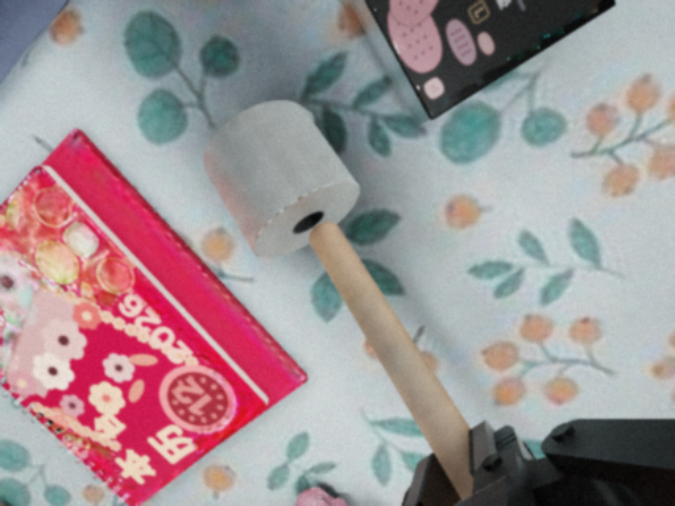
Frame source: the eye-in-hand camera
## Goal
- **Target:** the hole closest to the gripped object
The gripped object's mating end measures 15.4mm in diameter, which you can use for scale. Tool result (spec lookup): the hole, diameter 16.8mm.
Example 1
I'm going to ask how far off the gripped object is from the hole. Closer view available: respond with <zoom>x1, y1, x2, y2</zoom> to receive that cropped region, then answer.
<zoom>260, 150, 420, 310</zoom>
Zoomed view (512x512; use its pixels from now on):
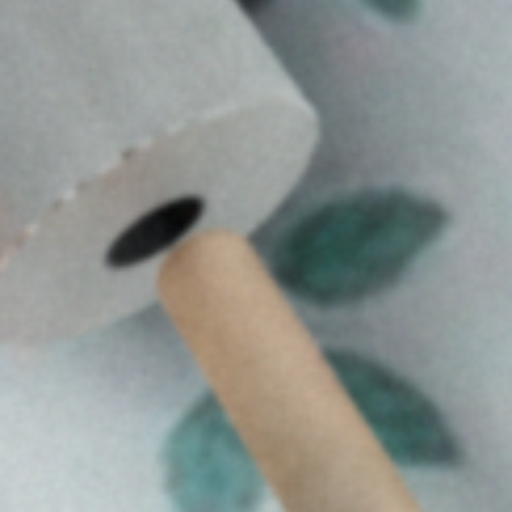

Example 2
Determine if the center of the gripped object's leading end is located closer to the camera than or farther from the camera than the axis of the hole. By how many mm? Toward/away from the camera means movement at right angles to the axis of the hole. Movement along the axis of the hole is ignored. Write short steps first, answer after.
Leading end at (192, 251), hole at (155, 232)
Gap along the axis ≈ 7.9 mm
Pushed straight in, it lands at (164, 208)
Its miss has a component of 15.0 px closer to the camera
Scale that way ≈ 2.33 px/mm
Offset = 15.0 / 2.33 = 6.4 mm
Answer: 6.4 mm closer

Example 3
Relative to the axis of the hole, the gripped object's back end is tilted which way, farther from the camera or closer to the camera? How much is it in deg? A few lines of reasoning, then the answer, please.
If it were straight, the gripped object would be seen about 71° from end-on
It's seen about 57° from end-on
Its back end leans 71 - 57 = 14° closer to the camera, so its leading end points farther from the camera
Answer: 14 degrees closer
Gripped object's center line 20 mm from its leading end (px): (255, 353)
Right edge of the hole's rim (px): (201, 202)
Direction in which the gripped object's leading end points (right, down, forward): [-0.47, -0.74, 0.48]
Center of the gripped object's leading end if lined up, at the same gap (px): (182, 273)
